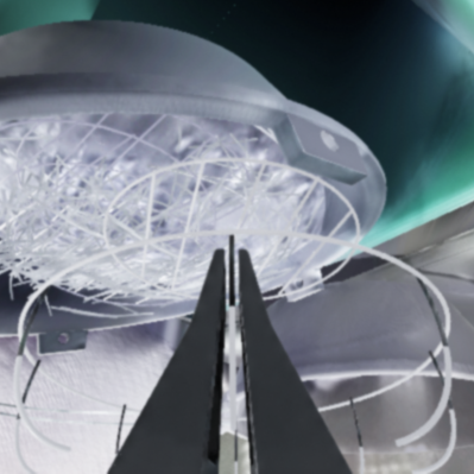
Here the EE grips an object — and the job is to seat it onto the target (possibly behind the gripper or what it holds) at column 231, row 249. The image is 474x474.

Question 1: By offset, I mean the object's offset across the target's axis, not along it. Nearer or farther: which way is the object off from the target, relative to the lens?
Farther
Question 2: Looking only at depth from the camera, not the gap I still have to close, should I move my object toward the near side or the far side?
Toward the near side.
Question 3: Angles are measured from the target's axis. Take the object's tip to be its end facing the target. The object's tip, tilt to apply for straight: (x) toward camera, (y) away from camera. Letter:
x
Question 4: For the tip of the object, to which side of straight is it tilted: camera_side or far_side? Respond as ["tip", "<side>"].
["tip", "far_side"]
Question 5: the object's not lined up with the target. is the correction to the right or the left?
to the left
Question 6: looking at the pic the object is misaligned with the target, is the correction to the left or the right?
to the left
